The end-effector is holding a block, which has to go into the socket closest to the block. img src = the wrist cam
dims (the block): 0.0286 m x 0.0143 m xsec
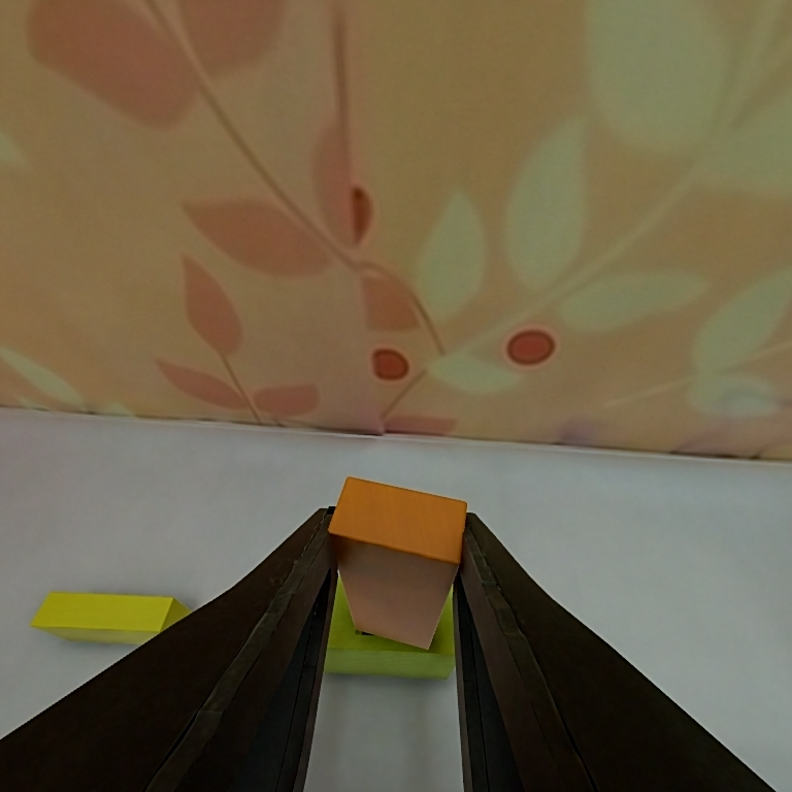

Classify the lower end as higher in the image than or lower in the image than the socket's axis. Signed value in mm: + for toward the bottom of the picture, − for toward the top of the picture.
2.8

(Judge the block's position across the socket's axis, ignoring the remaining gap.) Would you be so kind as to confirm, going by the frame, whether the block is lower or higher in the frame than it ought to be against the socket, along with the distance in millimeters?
Lower, 2.8 mm

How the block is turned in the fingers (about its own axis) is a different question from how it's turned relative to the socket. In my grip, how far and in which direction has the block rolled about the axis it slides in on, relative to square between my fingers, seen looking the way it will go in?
10° clockwise

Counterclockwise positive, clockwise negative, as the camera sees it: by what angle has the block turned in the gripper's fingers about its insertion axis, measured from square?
-10°

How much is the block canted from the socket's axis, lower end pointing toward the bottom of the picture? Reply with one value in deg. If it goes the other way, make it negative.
-1

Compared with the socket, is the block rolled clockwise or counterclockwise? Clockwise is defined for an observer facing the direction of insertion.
Clockwise

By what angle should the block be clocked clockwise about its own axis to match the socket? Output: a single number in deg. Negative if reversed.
-11
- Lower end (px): [395, 619]
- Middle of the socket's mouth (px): [395, 612]
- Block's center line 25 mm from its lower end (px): [396, 600]
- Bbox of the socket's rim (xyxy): [354, 588, 435, 638]
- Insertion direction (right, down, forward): [-0.01, 0.69, 0.72]
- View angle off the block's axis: 13°
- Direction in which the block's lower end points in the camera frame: [-0.01, 0.68, 0.73]
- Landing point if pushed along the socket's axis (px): [395, 620]
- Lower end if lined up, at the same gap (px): [395, 611]
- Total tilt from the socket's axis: 1°
